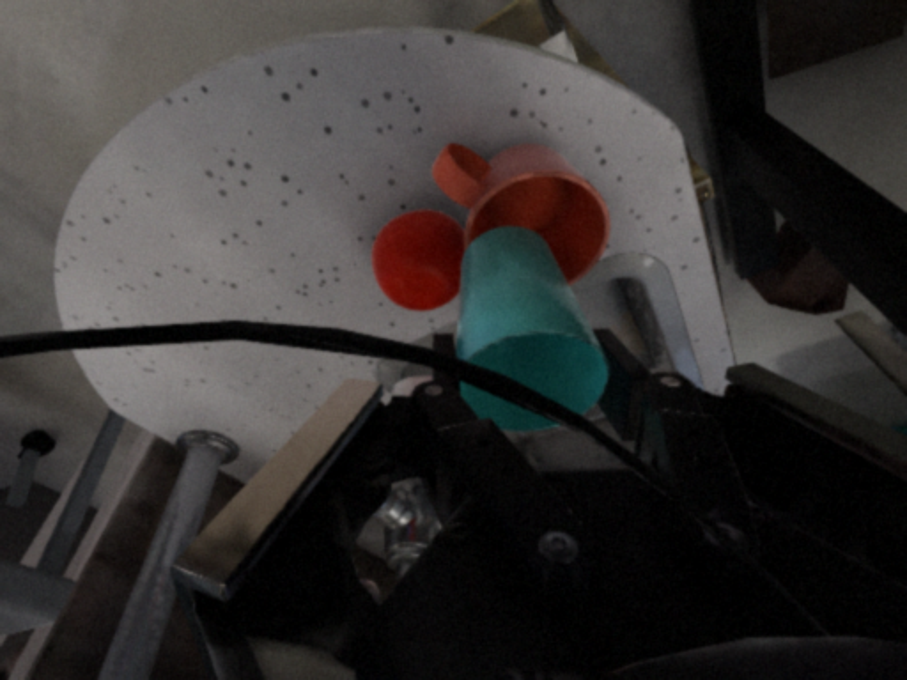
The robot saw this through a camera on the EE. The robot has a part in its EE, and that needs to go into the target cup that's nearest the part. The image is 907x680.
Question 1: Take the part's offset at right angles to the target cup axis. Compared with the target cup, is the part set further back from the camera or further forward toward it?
Further back

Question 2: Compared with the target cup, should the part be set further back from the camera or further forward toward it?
Further forward

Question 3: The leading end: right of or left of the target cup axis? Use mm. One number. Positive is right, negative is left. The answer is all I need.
-13.7

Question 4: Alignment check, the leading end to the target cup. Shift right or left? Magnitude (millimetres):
13.7 mm right

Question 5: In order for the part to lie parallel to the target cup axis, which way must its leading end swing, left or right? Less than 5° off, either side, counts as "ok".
ok
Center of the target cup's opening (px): x=536, y=240
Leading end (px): x=506, y=264
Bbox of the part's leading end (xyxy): [461, 224, 551, 298]
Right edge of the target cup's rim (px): x=605, y=224
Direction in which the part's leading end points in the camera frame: [-0.04, -0.70, 0.71]
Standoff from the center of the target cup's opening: 3.0 mm
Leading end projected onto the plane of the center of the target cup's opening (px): x=505, y=259
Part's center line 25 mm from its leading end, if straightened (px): x=512, y=303
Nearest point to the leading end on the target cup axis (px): x=537, y=245
